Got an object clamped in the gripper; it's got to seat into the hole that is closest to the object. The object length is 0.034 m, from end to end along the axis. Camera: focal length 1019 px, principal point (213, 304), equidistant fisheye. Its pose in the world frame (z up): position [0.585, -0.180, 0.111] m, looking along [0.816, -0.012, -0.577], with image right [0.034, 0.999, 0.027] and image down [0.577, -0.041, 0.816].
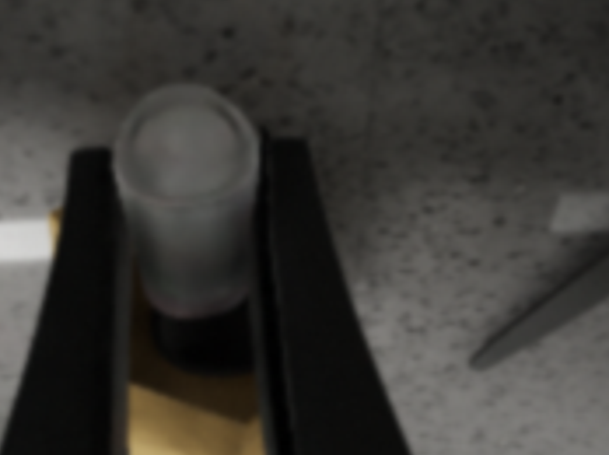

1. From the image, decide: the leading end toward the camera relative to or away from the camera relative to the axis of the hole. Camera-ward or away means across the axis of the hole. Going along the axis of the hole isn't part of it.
away
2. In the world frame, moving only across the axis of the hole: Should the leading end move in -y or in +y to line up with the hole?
+y
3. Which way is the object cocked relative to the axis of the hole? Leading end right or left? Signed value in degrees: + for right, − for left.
+3
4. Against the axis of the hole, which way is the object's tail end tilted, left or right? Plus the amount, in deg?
left, 3°
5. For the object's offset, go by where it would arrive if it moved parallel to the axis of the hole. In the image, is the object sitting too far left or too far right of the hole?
Left
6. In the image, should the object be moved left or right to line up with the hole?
Right
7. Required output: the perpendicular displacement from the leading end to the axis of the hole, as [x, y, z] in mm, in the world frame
[0.4, 4.0, 2.5]
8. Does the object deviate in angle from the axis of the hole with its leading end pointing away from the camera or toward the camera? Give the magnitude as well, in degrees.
away, 15°
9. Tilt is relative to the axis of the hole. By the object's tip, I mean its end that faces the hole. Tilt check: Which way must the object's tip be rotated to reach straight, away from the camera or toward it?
The tip must be rotated 15° toward the camera.
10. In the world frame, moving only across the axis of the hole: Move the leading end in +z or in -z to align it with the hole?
+z
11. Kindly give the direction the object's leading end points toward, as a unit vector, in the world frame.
[0.97, -0.01, -0.24]
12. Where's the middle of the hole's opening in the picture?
(223, 317)
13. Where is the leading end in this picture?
(196, 269)
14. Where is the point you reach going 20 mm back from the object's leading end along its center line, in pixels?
(190, 202)
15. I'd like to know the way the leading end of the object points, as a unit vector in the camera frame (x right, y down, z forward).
[0.02, 0.36, 0.93]
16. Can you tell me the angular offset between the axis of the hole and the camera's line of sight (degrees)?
35°
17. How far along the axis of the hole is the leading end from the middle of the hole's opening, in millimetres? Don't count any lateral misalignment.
8 mm
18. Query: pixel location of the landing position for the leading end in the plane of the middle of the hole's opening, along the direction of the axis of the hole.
(193, 302)
